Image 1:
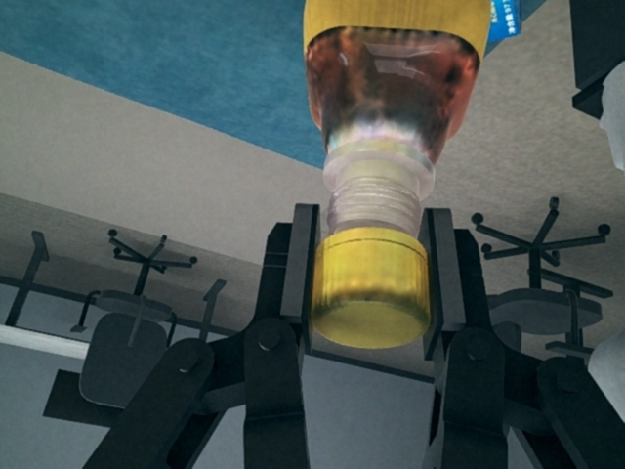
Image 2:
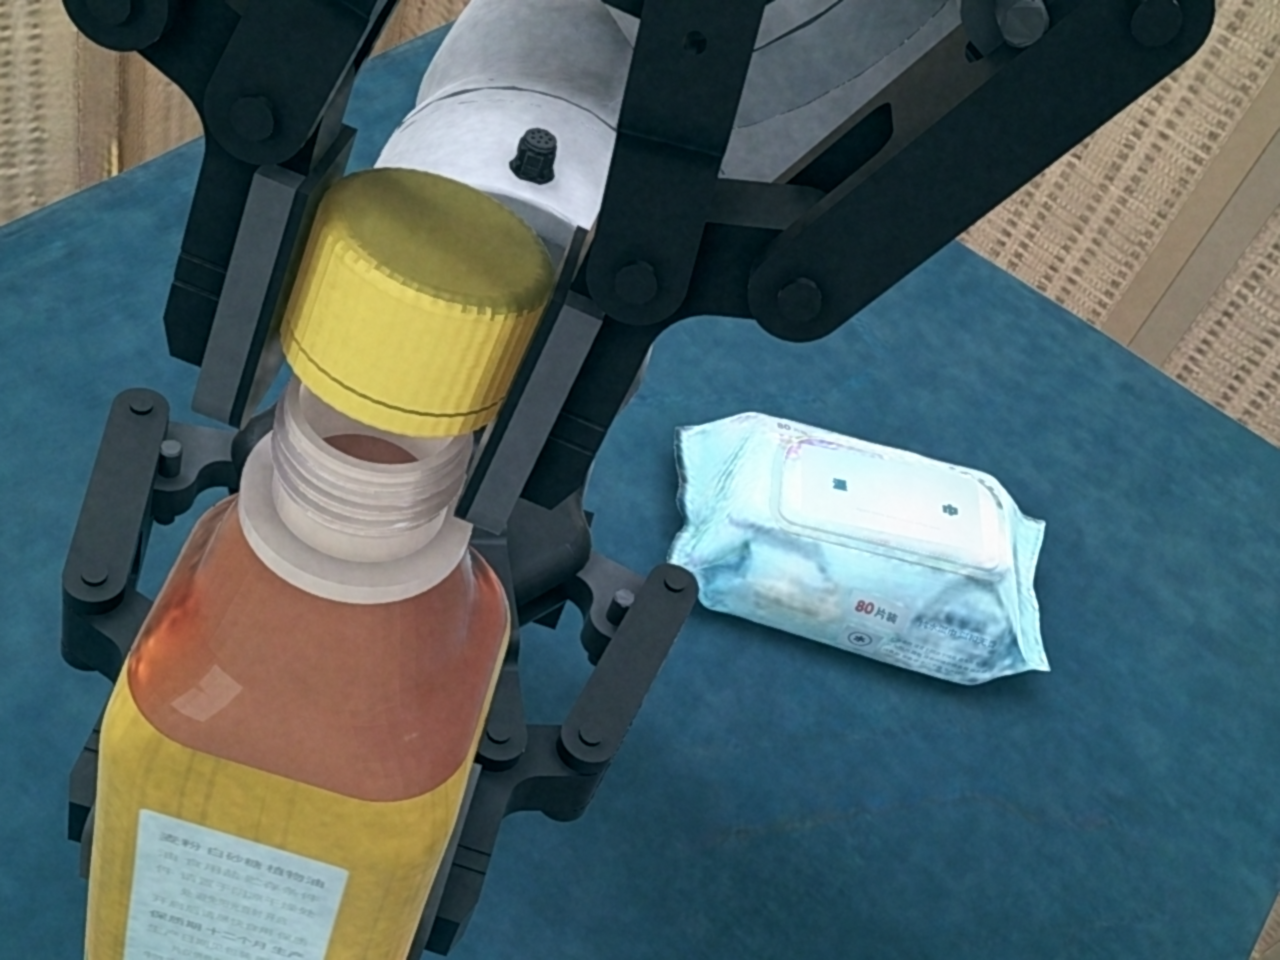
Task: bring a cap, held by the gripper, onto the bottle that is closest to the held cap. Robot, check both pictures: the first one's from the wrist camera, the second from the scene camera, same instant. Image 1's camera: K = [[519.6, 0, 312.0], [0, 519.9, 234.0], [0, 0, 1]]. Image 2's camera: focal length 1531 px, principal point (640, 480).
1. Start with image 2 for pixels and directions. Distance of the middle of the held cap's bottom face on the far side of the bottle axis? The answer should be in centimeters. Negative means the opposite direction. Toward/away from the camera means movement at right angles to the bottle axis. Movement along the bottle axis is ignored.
0.18
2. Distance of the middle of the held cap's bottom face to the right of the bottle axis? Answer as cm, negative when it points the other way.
0.06
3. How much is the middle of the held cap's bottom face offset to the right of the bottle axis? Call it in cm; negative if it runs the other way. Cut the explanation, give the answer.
0.06
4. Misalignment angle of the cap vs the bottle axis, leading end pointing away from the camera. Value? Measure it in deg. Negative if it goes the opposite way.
-8
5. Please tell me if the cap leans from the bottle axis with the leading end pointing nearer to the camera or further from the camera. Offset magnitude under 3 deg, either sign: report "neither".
Nearer
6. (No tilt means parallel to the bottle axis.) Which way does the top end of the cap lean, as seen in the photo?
Right
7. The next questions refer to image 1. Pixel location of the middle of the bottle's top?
(371, 238)
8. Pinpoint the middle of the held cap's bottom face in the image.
(370, 256)
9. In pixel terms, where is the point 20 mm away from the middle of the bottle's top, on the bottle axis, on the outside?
(363, 305)
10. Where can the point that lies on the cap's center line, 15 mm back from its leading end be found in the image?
(369, 305)
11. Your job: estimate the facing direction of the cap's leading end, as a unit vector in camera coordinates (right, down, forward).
[0.07, -0.83, 0.55]
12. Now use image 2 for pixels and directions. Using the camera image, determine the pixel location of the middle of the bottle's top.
(381, 404)
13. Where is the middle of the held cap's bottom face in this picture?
(394, 362)
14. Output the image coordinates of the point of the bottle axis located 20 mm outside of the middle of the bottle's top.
(405, 294)
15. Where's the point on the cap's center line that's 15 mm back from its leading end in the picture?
(428, 271)
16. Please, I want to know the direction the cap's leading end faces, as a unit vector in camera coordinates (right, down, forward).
[-0.38, 0.72, 0.58]
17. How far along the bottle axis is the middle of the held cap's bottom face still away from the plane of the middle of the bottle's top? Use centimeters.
0.64 cm
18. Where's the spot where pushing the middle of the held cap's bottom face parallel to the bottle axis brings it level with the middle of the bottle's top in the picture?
(387, 396)
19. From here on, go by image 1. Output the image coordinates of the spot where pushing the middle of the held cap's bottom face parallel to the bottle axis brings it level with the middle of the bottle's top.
(372, 236)
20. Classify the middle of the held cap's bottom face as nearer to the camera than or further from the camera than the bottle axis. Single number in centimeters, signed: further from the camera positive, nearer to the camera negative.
-0.18
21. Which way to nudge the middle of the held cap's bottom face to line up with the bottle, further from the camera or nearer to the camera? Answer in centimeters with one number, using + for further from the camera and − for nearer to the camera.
0.18
